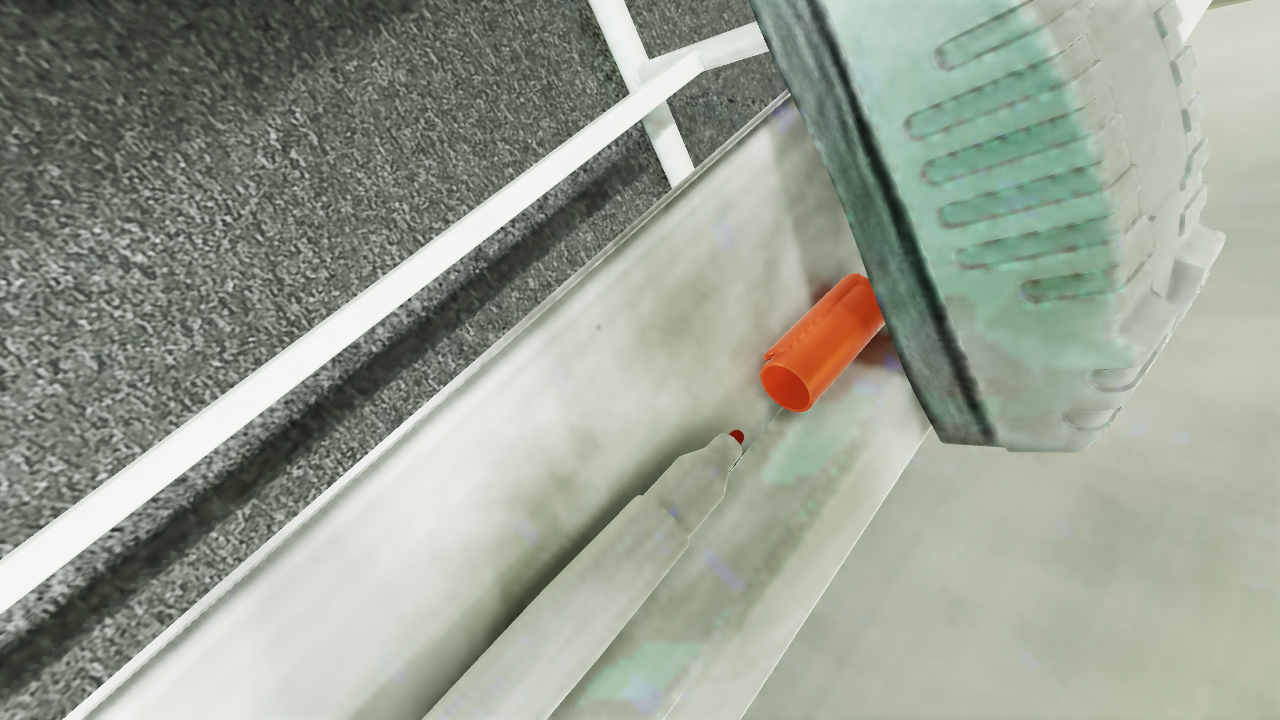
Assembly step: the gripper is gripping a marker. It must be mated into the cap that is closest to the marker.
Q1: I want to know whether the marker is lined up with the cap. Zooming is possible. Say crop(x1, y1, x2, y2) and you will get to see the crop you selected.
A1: crop(640, 310, 870, 540)
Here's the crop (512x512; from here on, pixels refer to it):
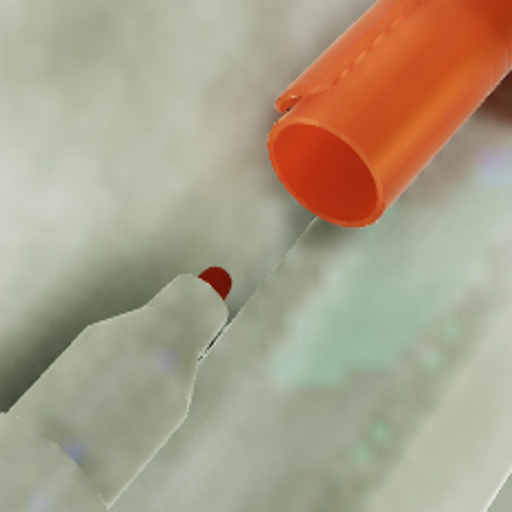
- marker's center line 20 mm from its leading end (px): (110, 400)
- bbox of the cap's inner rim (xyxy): [273, 123, 377, 221]
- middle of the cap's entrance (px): (324, 173)
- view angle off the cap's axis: 54°
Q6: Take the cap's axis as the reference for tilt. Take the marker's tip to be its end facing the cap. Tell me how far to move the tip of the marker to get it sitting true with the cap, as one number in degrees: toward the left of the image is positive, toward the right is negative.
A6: -2°
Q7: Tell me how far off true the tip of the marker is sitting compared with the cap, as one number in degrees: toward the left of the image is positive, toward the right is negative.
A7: 2°
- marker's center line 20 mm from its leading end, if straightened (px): (108, 392)
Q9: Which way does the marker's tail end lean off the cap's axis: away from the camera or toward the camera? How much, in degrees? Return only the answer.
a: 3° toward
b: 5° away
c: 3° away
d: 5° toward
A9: c
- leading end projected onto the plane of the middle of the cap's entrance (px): (321, 172)
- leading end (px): (224, 272)
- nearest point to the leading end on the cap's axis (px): (227, 273)
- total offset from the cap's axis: 0.4 mm
